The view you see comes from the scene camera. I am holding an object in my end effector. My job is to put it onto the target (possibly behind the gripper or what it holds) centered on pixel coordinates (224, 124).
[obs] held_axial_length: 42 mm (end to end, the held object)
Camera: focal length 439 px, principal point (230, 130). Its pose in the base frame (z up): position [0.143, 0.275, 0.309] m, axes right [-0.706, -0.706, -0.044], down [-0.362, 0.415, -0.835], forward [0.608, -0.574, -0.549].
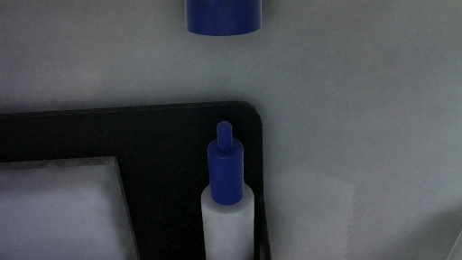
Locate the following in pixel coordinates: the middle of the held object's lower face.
(224, 25)

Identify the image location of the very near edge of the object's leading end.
(225, 36)

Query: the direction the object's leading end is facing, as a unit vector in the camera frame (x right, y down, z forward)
[0.03, 0.89, 0.46]

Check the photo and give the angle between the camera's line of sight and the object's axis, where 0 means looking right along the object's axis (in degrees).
76°

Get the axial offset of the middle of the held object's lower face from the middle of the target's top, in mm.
30.7 mm

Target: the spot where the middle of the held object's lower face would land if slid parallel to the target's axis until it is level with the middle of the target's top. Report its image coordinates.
(229, 128)

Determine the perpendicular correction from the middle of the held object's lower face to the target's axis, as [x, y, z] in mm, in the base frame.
[2.8, -0.5, 0.0]

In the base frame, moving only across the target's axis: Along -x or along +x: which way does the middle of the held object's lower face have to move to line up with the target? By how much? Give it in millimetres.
+x, 2.8 mm

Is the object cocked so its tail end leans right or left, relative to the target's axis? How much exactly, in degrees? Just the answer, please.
right, 1°

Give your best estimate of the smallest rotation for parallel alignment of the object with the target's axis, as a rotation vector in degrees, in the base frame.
[-5, -3, 0]

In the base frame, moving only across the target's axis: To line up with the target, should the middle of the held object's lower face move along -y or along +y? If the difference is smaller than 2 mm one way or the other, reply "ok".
ok

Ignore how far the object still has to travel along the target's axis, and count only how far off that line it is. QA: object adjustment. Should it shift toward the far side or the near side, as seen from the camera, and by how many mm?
Far side, 2.4 mm

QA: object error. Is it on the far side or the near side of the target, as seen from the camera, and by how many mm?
Near side, 2.4 mm

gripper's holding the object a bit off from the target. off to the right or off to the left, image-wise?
to the right

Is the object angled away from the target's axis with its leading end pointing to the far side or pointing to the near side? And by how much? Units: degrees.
near side, 6°
